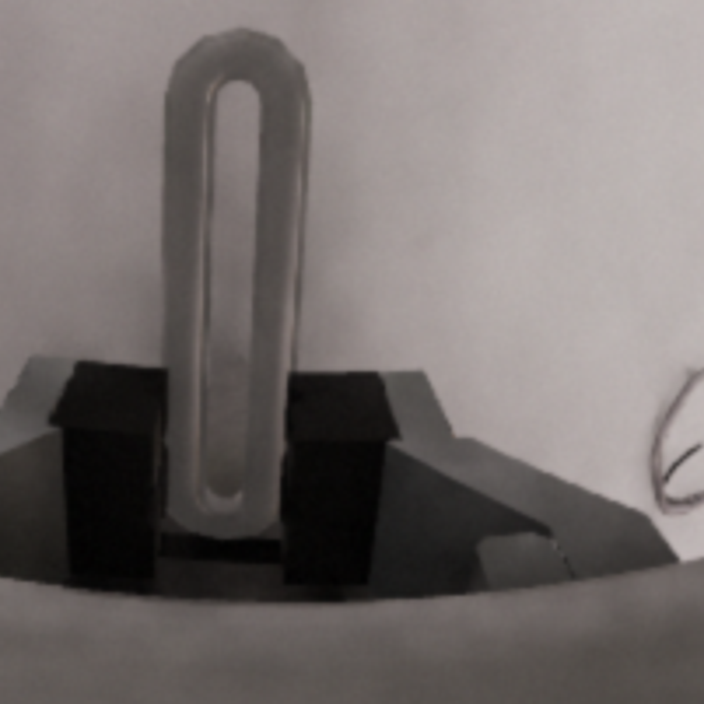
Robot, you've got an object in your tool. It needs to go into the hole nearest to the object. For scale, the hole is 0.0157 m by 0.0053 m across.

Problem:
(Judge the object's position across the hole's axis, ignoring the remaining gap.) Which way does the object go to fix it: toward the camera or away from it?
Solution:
Toward the camera, 2.7 mm.
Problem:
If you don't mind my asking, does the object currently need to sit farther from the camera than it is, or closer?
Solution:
closer
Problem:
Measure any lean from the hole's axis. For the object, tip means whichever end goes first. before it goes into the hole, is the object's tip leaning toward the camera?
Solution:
no
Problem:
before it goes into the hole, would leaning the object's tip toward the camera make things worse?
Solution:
no
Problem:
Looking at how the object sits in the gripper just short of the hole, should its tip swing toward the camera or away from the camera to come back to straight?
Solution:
Its tip should swing 6° toward the camera.
